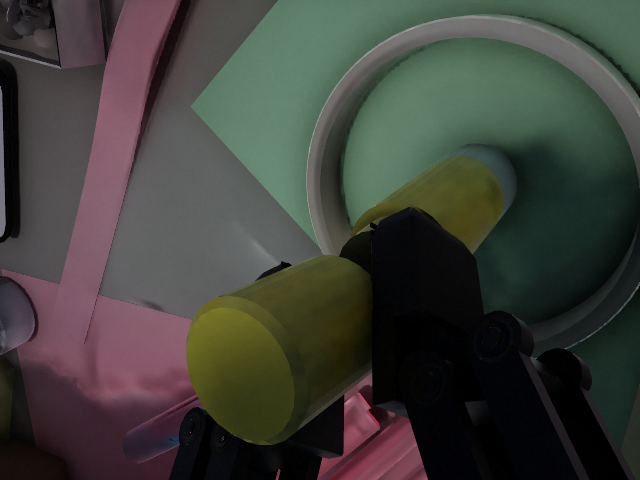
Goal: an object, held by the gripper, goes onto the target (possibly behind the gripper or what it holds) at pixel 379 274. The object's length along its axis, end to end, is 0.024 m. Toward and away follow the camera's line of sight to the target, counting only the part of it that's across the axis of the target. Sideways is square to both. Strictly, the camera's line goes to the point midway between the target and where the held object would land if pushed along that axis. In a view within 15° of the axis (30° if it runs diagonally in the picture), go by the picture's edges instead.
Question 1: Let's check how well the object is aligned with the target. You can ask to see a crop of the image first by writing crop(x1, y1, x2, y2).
crop(190, 150, 510, 470)
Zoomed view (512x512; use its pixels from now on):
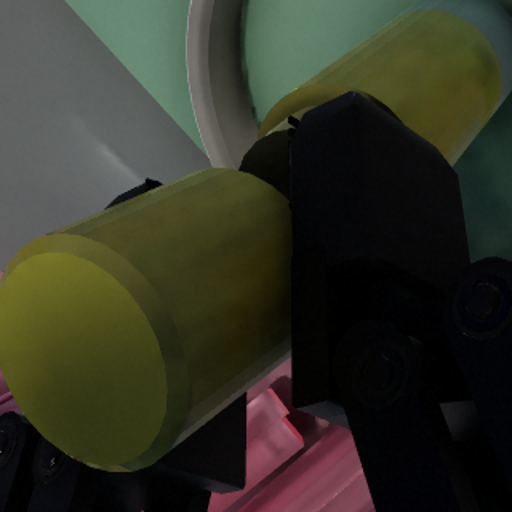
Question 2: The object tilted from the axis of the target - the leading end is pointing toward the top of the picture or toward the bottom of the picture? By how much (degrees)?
down, 8 degrees
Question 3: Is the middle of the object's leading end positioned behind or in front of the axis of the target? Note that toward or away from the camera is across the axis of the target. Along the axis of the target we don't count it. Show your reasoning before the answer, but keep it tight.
Leading end at (232, 268), target at (303, 199)
Gap along the axis ≈ 13.3 mm
Pushed straight on, it lands at (285, 218)
Its miss has a component of 25.6 px away from the viewer
Scale that way ≈ 7.69 px/mm
Offset = 25.6 / 7.69 = 3.3 mm
Answer: behind
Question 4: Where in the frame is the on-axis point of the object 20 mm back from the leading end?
(106, 342)
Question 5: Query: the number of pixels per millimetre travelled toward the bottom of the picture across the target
9.2
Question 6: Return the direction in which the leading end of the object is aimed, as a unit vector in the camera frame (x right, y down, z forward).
[0.55, -0.22, 0.81]
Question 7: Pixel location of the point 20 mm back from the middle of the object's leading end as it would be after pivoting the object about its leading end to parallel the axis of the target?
(128, 367)
